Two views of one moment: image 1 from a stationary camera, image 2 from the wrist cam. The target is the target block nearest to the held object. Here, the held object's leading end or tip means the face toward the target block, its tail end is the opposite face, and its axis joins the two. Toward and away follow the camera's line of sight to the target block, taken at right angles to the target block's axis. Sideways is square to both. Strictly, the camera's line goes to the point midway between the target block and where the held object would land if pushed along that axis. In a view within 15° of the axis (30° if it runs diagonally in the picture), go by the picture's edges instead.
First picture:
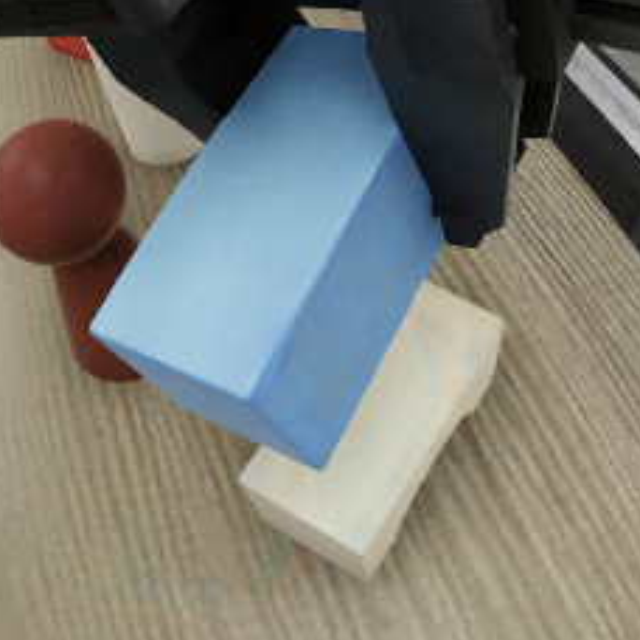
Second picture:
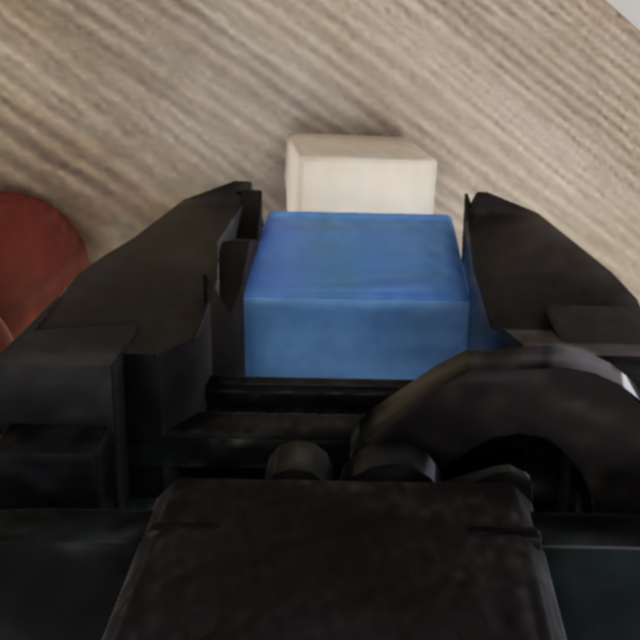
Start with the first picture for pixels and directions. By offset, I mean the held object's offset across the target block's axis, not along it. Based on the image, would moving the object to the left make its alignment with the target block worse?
Yes
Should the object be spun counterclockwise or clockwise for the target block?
Clockwise
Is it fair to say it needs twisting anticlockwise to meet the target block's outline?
No
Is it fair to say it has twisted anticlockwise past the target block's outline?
Yes
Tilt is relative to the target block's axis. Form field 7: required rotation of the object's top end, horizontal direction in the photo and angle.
Right, 14°
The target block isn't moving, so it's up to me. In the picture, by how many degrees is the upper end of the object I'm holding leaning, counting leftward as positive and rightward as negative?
14°
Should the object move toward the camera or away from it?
toward
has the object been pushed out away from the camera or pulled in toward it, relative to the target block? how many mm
pushed out away from the camera, 4.2 mm
